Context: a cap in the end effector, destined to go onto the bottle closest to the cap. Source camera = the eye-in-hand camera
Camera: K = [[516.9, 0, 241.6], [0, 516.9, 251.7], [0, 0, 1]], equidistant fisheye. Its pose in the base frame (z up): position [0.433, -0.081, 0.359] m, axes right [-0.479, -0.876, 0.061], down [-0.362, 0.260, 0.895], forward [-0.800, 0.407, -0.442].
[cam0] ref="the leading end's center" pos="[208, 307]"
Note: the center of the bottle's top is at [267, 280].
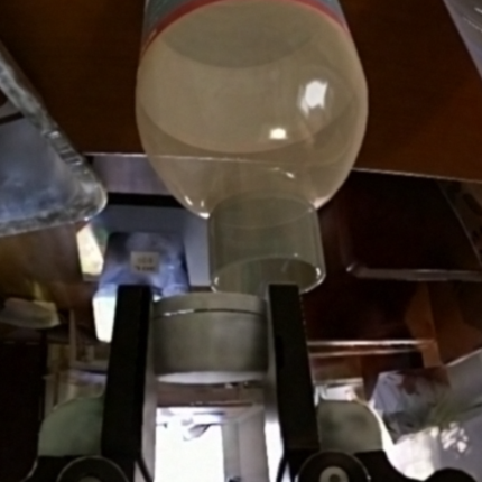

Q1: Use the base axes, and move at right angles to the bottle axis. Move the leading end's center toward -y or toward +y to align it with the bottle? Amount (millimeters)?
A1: -y, 11 mm
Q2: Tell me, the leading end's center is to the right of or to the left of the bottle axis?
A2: left
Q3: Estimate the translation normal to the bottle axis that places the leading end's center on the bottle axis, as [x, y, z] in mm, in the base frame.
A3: [-7.2, -11.3, 0.0]
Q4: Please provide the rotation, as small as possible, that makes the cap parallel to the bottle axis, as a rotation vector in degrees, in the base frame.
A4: [4, 5, 0]
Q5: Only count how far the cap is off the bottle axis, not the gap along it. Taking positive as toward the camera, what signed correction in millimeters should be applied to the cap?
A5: -1 mm
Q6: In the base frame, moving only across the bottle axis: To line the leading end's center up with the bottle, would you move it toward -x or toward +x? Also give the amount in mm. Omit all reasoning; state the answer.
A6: -x, 7 mm
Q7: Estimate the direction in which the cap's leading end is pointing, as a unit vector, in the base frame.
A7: [0.09, -0.07, -0.99]
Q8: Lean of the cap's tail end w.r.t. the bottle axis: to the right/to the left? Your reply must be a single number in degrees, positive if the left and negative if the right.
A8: 1.1
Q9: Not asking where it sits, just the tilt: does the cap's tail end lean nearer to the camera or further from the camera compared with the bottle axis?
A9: further
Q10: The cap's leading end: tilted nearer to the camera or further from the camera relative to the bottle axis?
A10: nearer
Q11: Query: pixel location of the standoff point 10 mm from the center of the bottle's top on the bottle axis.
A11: [271, 322]
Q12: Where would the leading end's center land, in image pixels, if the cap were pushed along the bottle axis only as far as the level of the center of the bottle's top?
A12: [207, 282]
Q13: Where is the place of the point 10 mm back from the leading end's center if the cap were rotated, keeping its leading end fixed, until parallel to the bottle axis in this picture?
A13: [210, 351]
